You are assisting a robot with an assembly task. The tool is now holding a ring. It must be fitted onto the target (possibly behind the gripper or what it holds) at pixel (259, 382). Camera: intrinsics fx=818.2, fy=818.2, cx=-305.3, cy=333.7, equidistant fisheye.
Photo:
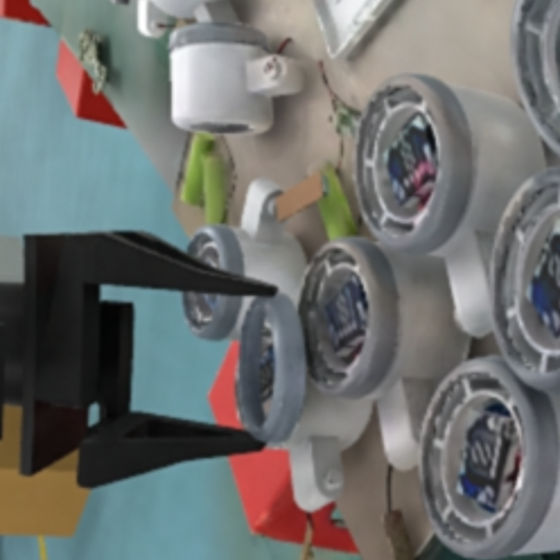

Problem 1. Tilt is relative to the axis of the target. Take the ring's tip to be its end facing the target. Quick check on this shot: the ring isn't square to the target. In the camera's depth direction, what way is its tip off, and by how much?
Toward the camera, 11°
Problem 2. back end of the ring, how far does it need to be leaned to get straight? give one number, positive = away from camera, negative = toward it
-11°
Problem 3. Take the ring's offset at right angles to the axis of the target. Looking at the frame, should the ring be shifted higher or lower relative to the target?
Lower
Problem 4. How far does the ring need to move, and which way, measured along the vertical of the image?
6.6 mm toward the bottom
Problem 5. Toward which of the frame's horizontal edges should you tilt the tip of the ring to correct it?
Toward the bottom edge
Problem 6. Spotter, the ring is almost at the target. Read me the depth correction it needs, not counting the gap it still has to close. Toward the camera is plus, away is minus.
-32.6 mm
